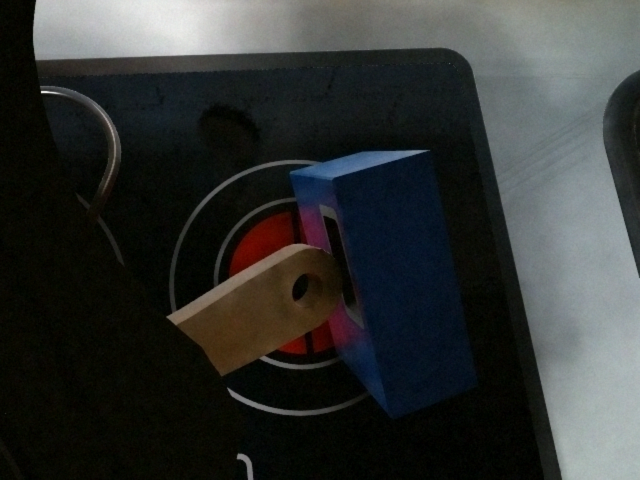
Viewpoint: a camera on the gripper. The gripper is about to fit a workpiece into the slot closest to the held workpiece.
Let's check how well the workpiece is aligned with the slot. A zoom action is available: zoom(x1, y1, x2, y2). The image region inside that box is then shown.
zoom(180, 110, 440, 370)
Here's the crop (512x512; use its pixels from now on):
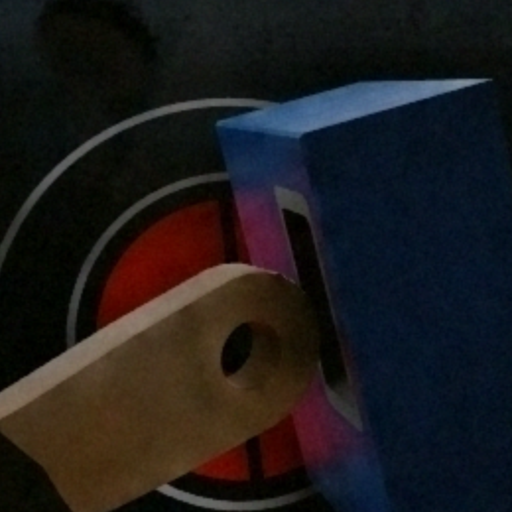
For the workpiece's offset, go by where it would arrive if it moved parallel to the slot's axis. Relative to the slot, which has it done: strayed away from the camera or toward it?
toward
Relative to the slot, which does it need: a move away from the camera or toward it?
away
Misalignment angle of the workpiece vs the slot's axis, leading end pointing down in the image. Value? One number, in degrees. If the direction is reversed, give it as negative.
-9
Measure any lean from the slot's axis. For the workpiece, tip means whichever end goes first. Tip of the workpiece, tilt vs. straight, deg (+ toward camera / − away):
-16°
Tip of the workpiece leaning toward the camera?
No
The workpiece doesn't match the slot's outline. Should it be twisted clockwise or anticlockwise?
anticlockwise
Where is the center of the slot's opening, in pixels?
(317, 306)
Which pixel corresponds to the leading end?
(303, 313)
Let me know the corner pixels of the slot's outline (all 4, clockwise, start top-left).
(280, 206), (307, 217), (355, 411), (326, 385)
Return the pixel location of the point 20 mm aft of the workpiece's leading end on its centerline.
(175, 383)
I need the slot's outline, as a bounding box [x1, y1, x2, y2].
[280, 206, 355, 411]
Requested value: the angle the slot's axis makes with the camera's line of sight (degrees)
76
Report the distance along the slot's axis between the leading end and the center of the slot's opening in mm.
2.7 mm
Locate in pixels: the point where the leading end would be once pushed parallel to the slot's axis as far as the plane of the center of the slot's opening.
(322, 307)
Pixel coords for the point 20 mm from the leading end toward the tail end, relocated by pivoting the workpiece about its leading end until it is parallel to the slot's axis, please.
(155, 361)
